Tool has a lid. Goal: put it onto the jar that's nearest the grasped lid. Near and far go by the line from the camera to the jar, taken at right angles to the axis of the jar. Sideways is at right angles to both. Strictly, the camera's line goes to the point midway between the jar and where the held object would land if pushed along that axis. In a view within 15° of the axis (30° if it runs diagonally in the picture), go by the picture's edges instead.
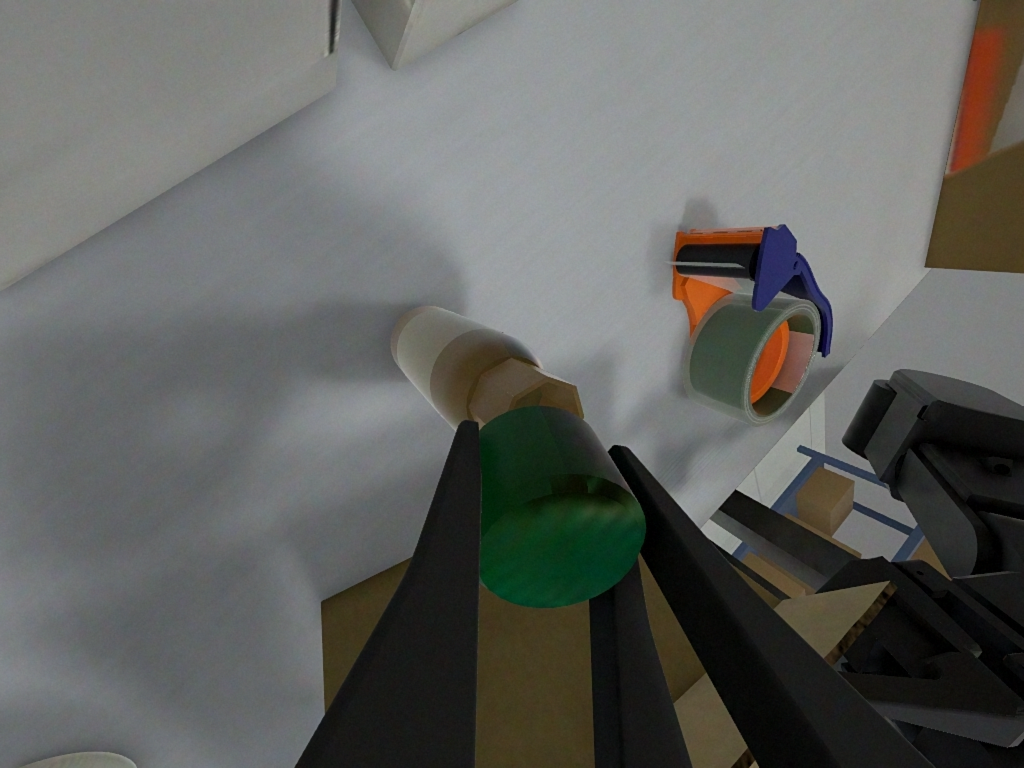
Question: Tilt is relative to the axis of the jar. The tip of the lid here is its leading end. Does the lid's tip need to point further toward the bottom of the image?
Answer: Yes
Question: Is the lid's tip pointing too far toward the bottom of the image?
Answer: No
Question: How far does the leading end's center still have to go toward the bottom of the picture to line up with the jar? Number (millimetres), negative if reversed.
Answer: -9.0
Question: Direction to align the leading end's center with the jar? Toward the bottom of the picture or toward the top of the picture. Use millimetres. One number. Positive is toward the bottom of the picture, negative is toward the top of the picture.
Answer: -9.0
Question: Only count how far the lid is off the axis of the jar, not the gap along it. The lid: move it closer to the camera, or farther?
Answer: Farther
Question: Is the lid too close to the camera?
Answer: Yes.
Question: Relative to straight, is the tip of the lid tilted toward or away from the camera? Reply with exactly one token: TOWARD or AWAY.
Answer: AWAY
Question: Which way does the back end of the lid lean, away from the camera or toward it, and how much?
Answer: Toward the camera, 11 degrees.
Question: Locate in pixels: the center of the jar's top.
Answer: (544,425)
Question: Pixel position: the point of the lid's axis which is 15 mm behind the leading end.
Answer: (548,518)
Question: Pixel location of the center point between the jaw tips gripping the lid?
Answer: (539,447)
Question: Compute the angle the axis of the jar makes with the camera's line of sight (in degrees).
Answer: 43
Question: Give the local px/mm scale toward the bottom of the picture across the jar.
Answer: 3.8
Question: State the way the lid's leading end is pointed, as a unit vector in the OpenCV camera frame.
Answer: [-0.12, -0.44, 0.89]
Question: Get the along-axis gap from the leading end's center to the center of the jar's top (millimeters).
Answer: 11.0
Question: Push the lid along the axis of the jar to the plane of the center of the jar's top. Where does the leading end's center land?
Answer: (510,444)
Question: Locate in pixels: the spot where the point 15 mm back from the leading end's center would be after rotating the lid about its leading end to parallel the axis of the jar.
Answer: (576,506)
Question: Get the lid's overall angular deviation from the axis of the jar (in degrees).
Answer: 22
